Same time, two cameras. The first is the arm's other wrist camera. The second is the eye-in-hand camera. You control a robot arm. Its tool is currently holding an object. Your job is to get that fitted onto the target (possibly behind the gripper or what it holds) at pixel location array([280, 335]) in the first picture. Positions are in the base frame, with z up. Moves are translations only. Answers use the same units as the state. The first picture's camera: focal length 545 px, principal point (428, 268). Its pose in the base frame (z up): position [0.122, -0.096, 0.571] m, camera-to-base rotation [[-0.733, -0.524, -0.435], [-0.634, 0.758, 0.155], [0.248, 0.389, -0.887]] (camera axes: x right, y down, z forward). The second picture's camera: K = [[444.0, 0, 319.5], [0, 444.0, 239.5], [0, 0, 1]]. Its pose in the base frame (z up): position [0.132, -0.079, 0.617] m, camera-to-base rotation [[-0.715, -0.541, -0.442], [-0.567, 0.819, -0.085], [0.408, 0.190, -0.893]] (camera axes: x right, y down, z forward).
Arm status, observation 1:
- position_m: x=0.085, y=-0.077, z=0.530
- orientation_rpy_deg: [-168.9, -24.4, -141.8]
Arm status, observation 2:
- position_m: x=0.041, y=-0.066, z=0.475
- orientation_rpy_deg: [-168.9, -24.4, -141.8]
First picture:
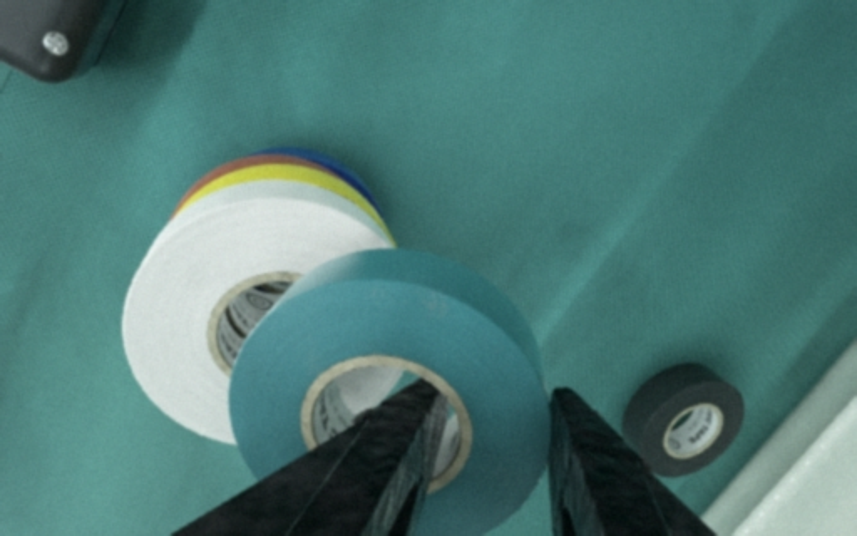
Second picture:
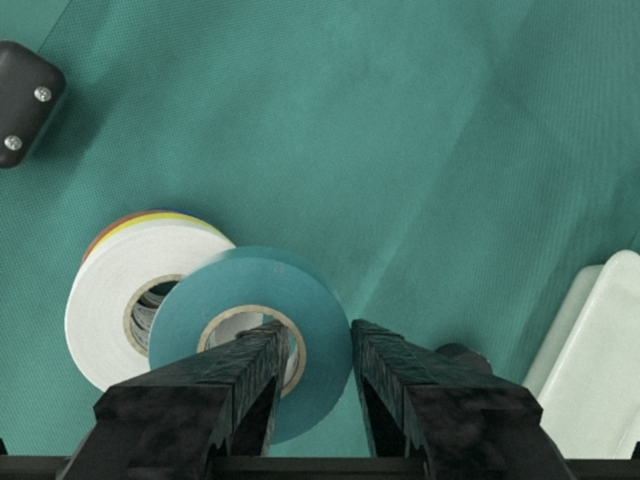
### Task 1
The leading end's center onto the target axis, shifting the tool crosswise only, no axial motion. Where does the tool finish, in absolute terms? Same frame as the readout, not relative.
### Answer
x=0.064, y=-0.051, z=0.475
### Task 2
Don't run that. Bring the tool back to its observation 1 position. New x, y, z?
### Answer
x=0.085, y=-0.077, z=0.530
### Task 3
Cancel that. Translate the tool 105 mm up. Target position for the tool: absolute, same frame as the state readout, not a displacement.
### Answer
x=0.041, y=-0.066, z=0.580
